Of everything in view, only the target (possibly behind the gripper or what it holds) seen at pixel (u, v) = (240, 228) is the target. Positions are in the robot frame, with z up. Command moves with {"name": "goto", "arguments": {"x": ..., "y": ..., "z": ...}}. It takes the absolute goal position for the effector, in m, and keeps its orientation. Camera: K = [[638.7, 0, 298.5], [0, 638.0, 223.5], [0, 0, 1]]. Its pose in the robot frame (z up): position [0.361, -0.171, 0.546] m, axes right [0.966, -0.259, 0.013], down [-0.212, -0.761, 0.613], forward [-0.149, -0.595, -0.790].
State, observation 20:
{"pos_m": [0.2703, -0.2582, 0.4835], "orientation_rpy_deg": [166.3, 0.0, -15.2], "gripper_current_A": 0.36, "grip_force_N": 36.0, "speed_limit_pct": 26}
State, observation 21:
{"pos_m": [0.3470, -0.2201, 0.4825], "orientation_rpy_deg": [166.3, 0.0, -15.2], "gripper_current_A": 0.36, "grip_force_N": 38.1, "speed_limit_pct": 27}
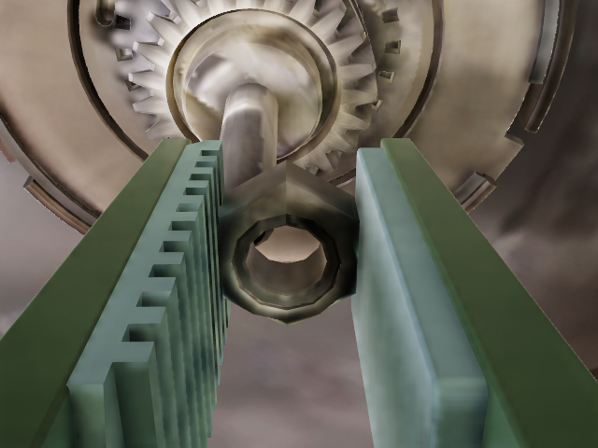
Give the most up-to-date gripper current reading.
0.36 A
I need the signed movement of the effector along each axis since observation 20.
[0.0767, 0.0381, -0.0010]
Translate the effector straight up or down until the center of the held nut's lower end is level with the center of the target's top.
{"name": "goto", "arguments": {"x": 0.3470, "y": -0.2201, "z": 0.4795}}
